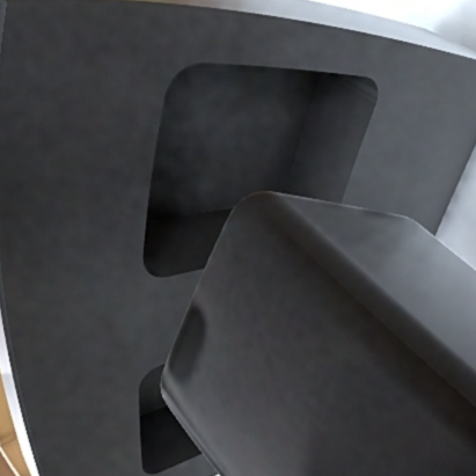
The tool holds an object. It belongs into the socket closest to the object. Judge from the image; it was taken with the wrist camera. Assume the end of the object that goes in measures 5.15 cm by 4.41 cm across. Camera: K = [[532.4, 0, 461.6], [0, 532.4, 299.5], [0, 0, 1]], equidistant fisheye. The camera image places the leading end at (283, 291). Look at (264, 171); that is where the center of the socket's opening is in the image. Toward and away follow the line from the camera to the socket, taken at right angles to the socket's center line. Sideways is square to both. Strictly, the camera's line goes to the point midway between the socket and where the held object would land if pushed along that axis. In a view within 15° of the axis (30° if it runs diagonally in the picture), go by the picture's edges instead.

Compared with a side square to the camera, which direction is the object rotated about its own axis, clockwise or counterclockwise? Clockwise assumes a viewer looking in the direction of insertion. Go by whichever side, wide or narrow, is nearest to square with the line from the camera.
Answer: counterclockwise
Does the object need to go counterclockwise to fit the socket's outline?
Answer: Yes
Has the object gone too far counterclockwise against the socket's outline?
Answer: No
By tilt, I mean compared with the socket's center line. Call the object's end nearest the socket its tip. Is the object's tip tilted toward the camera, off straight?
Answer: Yes.
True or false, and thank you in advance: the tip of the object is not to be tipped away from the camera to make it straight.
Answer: False
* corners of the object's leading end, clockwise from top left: (235, 183), (399, 214), (316, 354), (152, 385)
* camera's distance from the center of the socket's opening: 12.3 cm
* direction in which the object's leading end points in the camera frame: [-0.74, -0.61, 0.30]
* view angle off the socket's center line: 44 degrees
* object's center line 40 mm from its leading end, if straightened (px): (427, 433)
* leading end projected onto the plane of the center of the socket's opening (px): (218, 220)
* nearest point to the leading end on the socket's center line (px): (336, 234)
